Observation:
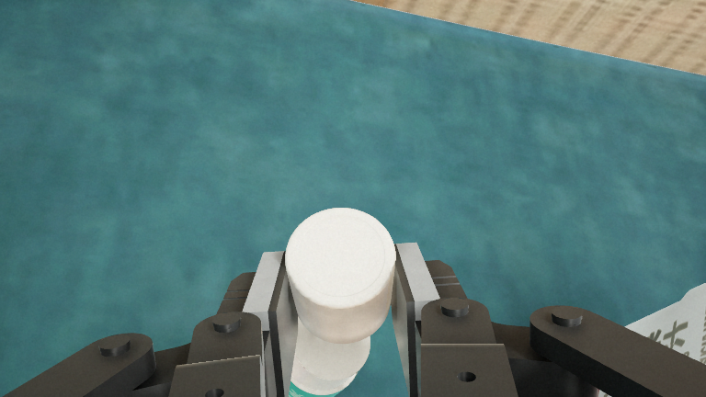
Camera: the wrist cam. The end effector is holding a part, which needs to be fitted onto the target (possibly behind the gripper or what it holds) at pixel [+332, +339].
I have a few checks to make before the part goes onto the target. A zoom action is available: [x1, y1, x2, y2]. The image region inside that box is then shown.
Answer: [260, 157, 500, 397]
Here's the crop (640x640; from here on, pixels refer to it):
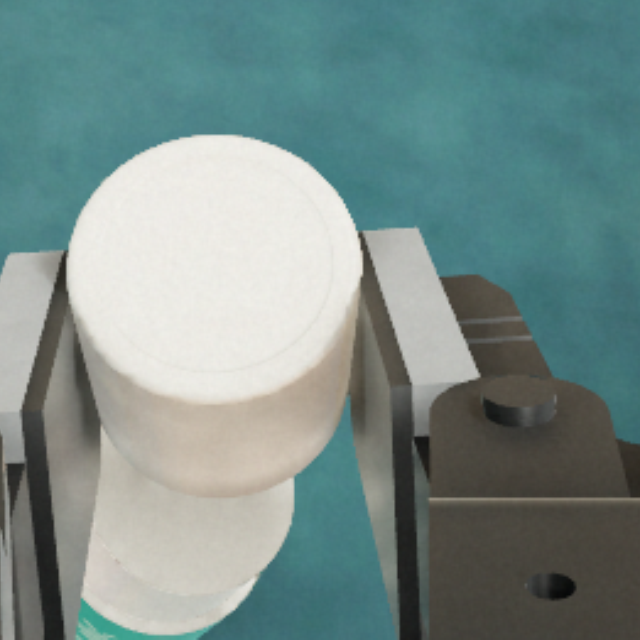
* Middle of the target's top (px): (191, 485)
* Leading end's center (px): (220, 373)
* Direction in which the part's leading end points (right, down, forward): [0.01, 0.51, 0.86]
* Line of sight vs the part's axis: 21°
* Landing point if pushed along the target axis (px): (192, 411)
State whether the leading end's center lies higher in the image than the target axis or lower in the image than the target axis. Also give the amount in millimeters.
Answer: Higher, 7.8 mm
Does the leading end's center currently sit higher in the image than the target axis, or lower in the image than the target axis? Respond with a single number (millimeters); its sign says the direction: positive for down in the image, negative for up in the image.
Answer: -7.8
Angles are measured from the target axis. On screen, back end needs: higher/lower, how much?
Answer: Lower, 2°
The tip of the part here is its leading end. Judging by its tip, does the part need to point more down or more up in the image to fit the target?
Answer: up
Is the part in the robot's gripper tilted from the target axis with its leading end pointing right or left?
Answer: Right
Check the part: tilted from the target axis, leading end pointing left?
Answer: No
